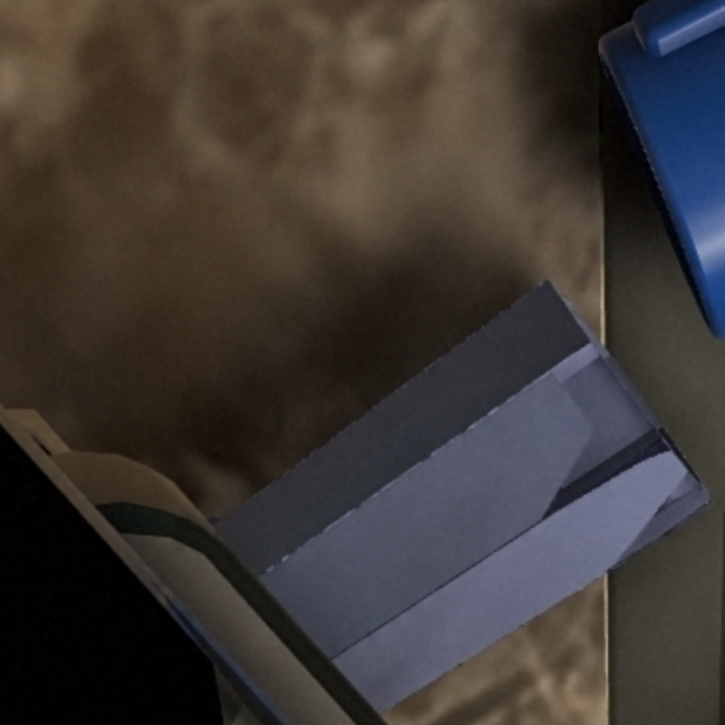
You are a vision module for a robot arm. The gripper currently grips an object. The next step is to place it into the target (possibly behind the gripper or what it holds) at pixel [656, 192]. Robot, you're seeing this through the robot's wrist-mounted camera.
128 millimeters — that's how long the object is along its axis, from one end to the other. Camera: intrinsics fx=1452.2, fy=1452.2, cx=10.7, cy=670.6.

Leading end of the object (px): (632, 389)
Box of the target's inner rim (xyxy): [600, 53, 710, 330]
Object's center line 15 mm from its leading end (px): (433, 524)
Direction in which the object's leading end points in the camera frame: [0.72, -0.53, -0.45]
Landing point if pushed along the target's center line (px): (722, 352)

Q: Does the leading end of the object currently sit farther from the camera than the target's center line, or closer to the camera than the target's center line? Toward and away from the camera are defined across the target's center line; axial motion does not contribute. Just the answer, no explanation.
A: Closer

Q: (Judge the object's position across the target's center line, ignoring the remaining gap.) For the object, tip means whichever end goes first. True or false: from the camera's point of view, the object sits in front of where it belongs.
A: True

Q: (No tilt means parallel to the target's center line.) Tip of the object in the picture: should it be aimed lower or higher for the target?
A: lower

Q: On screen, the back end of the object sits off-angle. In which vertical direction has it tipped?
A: Down
